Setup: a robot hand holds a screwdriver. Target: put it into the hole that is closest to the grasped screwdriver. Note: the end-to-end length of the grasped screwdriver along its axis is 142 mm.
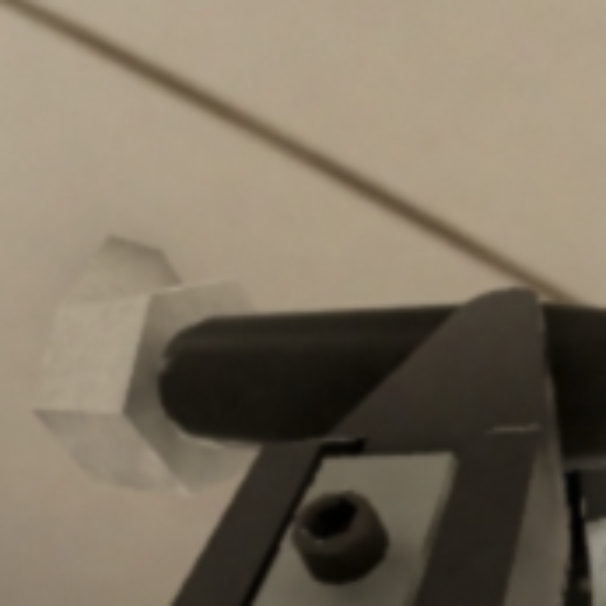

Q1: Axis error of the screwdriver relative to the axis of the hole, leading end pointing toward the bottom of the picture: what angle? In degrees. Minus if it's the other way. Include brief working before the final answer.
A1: Leading end at [193, 380]
50 mm back along its center line: [534, 388]
If it were straight, that would be at [514, 365]
The difference has a component of 25.1 px toward the bottom of the picture
At about 9.59 px/mm, that's 25.1 / 9.59 = 2.6 mm
Its back end leans asin(2.6 / 50) = 3° that way, so its leading end points toward the top of the picture
Final answer: -3

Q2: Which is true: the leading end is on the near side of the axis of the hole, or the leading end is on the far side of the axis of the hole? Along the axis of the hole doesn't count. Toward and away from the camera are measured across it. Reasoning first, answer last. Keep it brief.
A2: Leading end at [193, 380], hole at [213, 383]
Gap along the axis ≈ 5.8 mm
Pushed straight in, it lands at [168, 380]
Its miss has a component of 45.5 px to the near side
Scale that way ≈ 5.07 px/mm
Offset = 45.5 / 5.07 = 9.0 mm
Final answer: near side

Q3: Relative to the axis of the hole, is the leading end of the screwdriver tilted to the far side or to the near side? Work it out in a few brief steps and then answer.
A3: If it were straight, the screwdriver would be seen about 39° from end-on
It's seen about 45° from end-on
Its back end leans 45 - 39 = 6° to the far side, so its leading end points to the near side
Final answer: near side

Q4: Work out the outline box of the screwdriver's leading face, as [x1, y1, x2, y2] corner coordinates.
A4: [150, 323, 231, 437]

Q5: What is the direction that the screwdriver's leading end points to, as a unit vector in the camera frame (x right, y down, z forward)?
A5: [-0.82, 0.07, 0.57]
